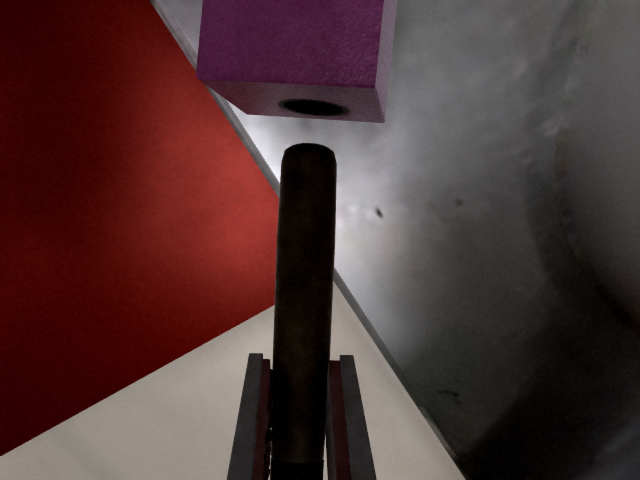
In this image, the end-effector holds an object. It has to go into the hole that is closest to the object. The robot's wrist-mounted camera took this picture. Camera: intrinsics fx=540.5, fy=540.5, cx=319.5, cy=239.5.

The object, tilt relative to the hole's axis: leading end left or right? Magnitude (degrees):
Left, 3°
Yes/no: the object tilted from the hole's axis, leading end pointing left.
Yes
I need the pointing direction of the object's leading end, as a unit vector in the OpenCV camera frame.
[0.03, -0.98, 0.17]
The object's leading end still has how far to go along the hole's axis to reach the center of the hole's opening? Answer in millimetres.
11.4 mm
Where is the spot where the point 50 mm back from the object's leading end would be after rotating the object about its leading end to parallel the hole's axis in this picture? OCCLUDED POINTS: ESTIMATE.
(292, 321)
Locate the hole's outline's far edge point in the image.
(313, 114)
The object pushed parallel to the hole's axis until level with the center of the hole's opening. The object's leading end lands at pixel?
(313, 110)
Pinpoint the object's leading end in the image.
(309, 150)
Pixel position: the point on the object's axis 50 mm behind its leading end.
(302, 325)
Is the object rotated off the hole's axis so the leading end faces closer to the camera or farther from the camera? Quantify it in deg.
Farther, 11°
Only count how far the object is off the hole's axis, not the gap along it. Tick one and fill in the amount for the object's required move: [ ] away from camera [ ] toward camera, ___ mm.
Toward camera, 3.3 mm
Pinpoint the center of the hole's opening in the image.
(313, 108)
